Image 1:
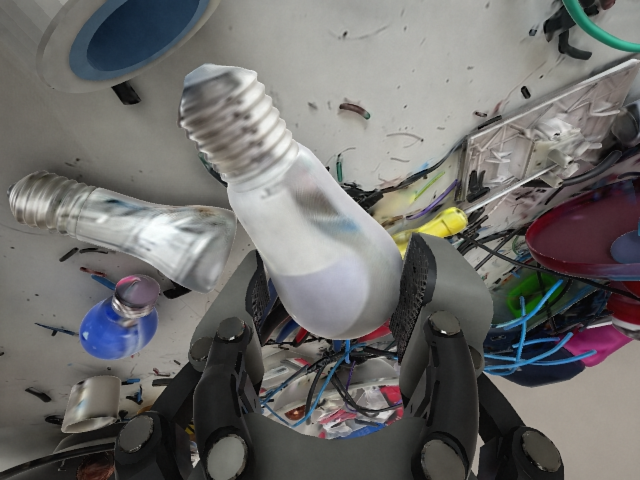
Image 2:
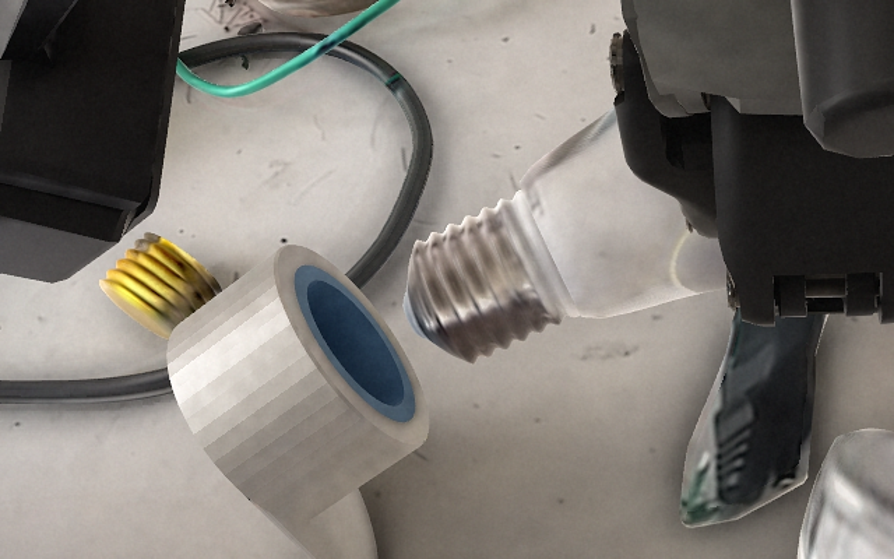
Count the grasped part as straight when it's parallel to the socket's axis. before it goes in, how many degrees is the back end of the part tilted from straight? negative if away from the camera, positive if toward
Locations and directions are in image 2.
-7°

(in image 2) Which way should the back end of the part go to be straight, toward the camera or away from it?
Toward the camera, by 7°.

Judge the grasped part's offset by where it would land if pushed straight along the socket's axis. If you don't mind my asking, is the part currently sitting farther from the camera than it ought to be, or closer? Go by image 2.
farther

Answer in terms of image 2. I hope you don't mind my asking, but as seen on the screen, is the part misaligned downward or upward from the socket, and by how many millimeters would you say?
Downward, 2 mm

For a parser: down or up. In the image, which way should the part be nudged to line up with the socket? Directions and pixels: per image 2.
up

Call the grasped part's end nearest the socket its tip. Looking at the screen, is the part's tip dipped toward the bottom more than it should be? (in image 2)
No

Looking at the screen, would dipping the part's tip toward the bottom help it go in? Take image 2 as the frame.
Yes
